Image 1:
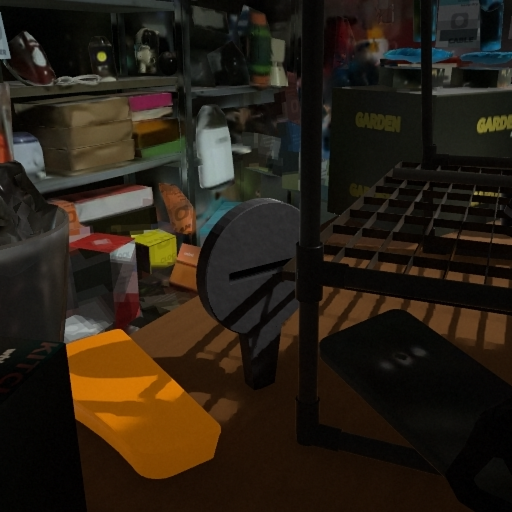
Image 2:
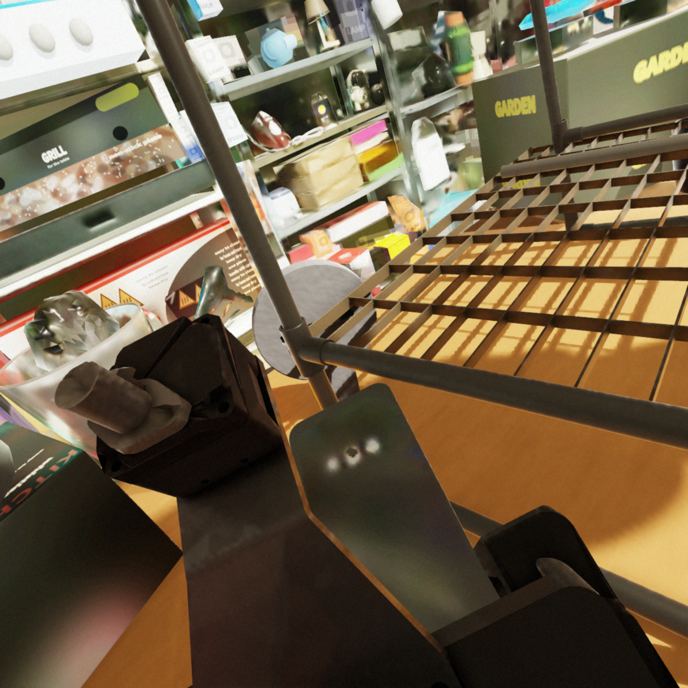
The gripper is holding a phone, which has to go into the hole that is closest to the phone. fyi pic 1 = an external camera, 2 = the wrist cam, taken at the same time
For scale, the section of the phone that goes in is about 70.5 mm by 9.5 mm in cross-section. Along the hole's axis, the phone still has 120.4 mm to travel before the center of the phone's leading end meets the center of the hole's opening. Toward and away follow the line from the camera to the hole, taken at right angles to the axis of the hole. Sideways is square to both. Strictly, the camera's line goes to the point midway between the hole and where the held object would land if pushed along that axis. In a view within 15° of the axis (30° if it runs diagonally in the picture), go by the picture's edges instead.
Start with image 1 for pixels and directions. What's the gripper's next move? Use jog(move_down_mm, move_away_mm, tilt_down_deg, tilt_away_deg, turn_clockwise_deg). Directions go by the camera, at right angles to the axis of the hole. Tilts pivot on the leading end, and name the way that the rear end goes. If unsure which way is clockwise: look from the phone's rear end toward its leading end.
jog(-7.0, 13.2, -10, -1, 8)
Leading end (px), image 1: (357, 327)
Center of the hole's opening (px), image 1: (265, 270)
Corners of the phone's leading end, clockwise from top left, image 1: (318, 338), (394, 306), (392, 318), (318, 349)
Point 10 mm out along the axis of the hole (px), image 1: (273, 273)
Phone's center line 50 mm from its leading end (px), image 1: (412, 372)
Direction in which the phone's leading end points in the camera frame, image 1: [-0.50, -0.43, 0.75]
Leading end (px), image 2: (337, 406)
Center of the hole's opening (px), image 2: (317, 325)
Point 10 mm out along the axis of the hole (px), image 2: (320, 330)
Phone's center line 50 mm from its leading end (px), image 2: (359, 471)
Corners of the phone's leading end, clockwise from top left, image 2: (292, 424), (377, 380), (382, 389), (299, 432)
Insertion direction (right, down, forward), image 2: [-0.28, -0.43, 0.86]
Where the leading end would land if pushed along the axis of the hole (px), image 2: (302, 331)
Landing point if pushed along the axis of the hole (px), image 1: (250, 272)
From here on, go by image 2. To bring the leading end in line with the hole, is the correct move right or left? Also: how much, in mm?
Right, 14.7 mm
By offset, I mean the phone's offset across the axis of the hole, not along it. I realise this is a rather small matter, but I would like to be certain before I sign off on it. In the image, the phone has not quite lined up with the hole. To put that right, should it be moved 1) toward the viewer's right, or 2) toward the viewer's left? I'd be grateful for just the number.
1
